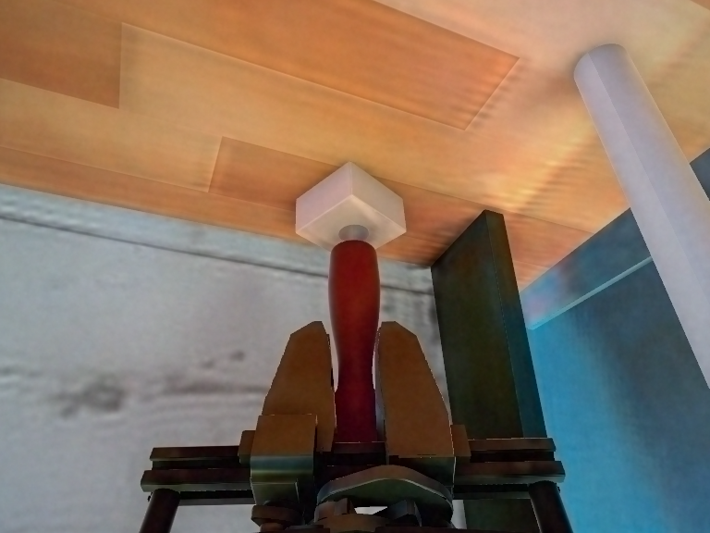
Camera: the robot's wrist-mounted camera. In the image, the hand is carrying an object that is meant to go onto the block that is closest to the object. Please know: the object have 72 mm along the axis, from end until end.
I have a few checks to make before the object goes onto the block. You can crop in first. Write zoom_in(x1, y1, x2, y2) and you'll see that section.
zoom_in(210, 100, 520, 410)
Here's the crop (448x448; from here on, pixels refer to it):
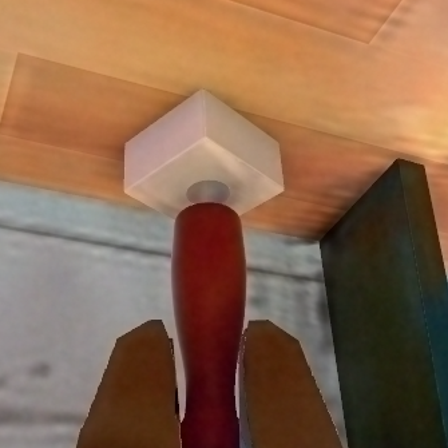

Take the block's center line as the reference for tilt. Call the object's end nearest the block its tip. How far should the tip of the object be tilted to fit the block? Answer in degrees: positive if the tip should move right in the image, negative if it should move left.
-2°

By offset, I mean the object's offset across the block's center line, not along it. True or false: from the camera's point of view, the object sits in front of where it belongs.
False

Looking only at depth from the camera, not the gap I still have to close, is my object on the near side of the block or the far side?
It's on the far side.

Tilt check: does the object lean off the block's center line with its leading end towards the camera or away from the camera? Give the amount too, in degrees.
away, 5 degrees
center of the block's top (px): (204, 192)
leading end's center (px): (207, 223)
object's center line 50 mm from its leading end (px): (210, 404)
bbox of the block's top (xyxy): [121, 137, 286, 237]
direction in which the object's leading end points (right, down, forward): [-0.01, -0.79, 0.62]
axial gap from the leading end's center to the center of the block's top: 7 mm
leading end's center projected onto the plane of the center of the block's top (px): (206, 202)
